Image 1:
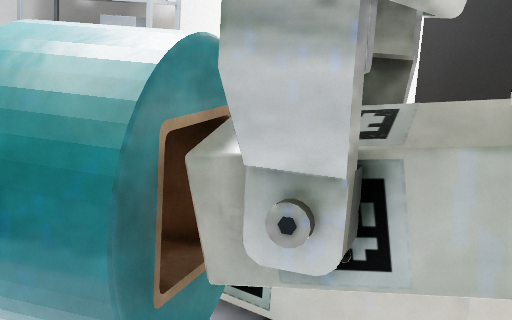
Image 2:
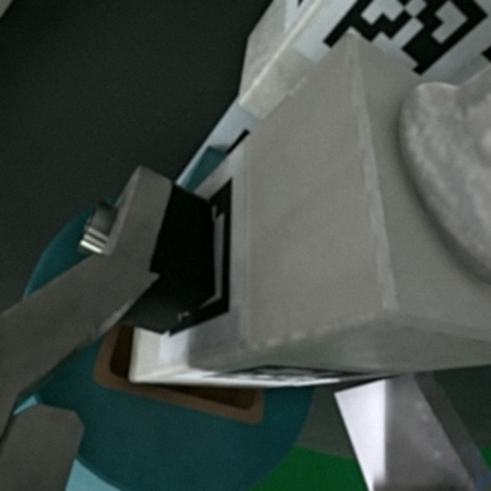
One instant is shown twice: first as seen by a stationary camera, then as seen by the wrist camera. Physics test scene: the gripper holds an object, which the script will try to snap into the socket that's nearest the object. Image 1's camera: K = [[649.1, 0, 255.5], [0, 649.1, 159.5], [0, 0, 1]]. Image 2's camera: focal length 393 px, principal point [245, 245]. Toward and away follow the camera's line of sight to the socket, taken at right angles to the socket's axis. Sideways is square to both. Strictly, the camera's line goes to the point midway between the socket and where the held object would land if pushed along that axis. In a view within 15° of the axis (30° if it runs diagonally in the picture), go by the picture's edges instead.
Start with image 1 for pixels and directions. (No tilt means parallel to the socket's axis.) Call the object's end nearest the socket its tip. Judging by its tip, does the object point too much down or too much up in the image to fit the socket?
down

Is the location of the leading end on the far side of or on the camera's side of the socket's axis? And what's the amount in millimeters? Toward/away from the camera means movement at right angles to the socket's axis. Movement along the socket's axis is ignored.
far side, 1.2 mm

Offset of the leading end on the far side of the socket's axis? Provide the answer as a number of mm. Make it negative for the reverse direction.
+1.2

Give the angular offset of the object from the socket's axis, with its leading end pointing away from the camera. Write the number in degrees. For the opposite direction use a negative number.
+3

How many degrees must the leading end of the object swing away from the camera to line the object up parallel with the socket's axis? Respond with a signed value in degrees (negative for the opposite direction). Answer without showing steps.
-3

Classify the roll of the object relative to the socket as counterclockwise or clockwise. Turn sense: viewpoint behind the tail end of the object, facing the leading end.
counterclockwise

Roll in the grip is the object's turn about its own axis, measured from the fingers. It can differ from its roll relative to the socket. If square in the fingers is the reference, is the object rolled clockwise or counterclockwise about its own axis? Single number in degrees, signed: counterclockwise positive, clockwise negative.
+11

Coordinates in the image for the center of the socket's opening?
[197, 197]

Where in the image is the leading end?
[221, 193]

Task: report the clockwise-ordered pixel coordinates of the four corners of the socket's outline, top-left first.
[165, 132], [229, 113], [222, 247], [158, 297]

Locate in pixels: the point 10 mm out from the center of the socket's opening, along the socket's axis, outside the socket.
[238, 204]

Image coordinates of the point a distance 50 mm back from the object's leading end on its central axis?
[450, 193]

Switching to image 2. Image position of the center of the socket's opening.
[198, 320]

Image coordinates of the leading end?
[201, 315]

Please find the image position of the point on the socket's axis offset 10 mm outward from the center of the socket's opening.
[219, 304]

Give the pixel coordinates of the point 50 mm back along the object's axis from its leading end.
[374, 237]

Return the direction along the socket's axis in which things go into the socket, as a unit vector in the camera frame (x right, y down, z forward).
[-0.53, 0.47, 0.70]

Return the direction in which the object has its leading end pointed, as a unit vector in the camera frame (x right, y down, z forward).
[-0.53, 0.34, 0.78]

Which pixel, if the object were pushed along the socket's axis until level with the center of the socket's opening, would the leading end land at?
[191, 323]

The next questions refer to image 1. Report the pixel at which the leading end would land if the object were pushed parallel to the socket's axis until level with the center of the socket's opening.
[200, 190]
